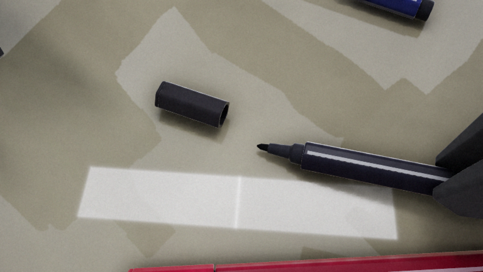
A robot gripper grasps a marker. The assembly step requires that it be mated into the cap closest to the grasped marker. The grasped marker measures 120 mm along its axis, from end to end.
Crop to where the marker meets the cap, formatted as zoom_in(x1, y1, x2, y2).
zoom_in(170, 40, 350, 220)
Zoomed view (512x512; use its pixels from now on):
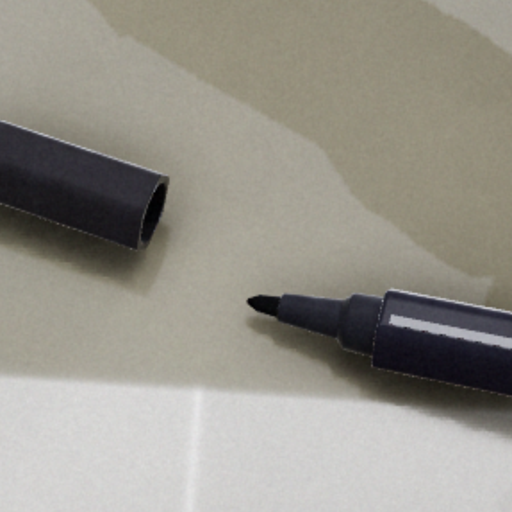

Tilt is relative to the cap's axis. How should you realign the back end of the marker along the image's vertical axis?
Tilt it down

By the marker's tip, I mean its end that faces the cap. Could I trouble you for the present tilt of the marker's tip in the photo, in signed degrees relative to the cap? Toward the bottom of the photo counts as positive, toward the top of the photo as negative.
+7.6°

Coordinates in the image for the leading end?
(246,300)

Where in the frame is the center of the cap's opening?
(153,212)

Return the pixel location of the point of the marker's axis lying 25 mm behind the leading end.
(438,339)

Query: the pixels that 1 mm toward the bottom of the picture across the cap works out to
7.6

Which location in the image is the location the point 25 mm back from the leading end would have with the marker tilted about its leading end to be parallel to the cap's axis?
(432,364)

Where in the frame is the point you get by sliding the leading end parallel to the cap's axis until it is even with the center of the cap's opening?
(136,262)
